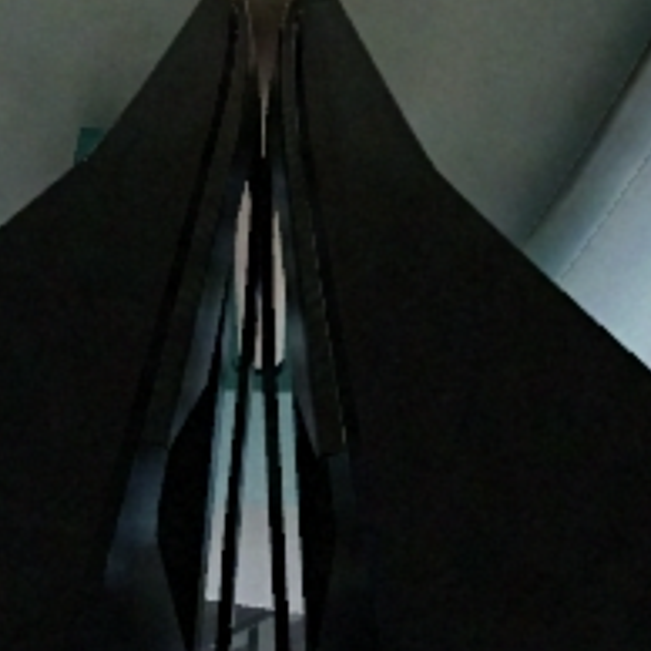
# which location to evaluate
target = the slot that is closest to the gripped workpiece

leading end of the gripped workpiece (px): [261, 364]
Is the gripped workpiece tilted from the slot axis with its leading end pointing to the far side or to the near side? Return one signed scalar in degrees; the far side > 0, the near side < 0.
4
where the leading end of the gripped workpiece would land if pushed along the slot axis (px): [260, 392]
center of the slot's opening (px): [259, 364]
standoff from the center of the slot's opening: 9.1 mm
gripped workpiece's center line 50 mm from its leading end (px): [260, 173]
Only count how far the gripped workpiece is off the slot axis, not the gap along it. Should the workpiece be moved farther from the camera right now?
Yes
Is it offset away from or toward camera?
Toward
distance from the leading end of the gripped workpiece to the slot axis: 5.2 mm
